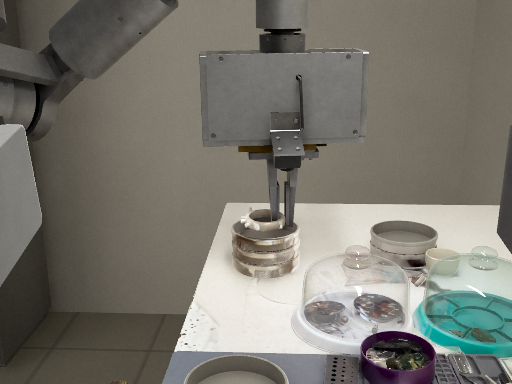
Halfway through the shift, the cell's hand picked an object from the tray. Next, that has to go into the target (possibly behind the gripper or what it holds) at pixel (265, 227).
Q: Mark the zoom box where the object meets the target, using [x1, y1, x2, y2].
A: [210, 180, 330, 300]
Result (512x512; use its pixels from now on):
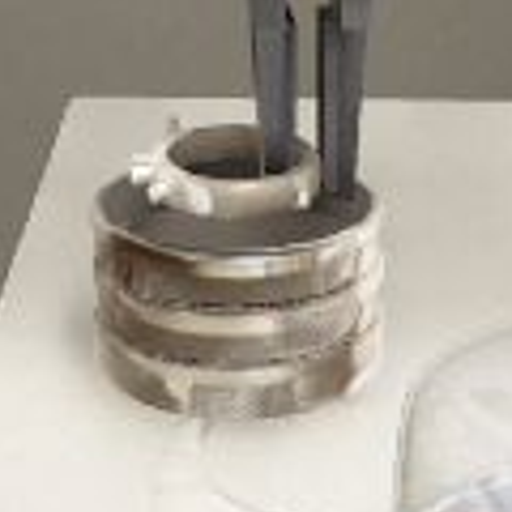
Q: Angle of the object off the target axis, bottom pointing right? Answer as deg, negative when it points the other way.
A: 0
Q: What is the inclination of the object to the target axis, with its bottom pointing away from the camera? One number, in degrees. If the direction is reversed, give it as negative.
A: 3
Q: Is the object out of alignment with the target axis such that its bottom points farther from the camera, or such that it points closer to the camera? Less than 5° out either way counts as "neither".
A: neither
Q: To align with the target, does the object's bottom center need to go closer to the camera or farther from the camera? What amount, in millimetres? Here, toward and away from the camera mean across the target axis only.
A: Can't tell exactly from this view: somewhere between 9.0 mm closer and 4.0 mm farther. A closer look or another angle would help.
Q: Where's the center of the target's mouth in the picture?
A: [235, 200]
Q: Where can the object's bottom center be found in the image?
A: [235, 188]
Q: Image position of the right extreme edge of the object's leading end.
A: [319, 188]
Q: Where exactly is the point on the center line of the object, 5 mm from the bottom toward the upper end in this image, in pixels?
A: [235, 168]
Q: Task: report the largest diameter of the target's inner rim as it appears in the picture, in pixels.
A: 273 px
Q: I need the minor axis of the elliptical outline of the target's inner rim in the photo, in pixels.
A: 93 px
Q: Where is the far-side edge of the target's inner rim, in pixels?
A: [235, 156]
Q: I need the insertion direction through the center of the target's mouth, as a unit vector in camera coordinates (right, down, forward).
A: [0.01, 0.96, 0.29]
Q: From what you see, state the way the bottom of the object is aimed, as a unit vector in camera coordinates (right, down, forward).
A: [0.00, 0.94, 0.34]
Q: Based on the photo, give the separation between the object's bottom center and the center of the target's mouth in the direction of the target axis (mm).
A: 2.9 mm
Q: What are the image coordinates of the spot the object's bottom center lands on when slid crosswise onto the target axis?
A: [235, 189]
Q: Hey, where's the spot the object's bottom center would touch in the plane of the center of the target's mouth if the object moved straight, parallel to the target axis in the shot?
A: [235, 200]
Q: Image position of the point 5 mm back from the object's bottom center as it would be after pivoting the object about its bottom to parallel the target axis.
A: [235, 168]
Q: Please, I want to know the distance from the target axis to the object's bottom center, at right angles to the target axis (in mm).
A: 0.5 mm
